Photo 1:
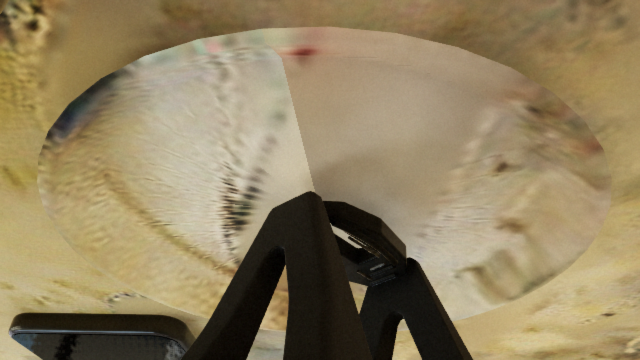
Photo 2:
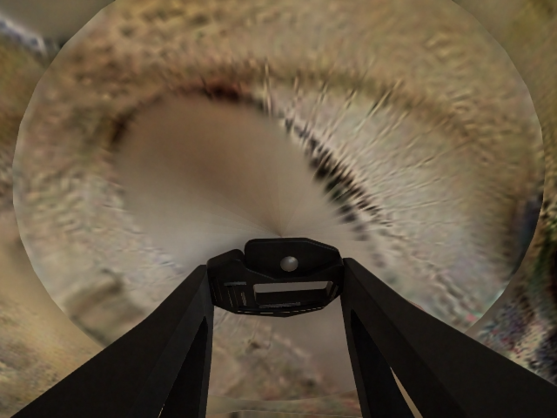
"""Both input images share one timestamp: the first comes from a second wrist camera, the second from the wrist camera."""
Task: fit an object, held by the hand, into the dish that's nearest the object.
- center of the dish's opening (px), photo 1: [323, 237]
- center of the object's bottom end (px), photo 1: [344, 237]
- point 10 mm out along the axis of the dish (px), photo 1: [321, 270]
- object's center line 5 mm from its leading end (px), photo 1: [343, 253]
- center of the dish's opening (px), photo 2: [279, 252]
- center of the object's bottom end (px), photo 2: [276, 273]
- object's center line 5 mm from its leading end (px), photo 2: [277, 285]
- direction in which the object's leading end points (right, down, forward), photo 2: [-0.05, -0.54, 0.84]
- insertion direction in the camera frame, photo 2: [-0.05, -0.53, 0.85]
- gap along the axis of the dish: 1.7 mm
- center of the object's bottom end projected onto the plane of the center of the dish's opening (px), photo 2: [276, 269]
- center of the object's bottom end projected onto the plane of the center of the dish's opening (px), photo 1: [344, 231]
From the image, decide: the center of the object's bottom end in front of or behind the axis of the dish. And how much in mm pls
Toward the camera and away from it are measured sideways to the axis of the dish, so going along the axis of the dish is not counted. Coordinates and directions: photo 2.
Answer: behind, 6.5 mm
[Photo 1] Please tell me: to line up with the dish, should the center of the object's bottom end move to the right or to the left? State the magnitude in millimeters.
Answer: left, 5.7 mm
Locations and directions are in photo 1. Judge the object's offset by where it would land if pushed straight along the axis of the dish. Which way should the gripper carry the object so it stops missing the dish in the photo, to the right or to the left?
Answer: It should carry it to the left.
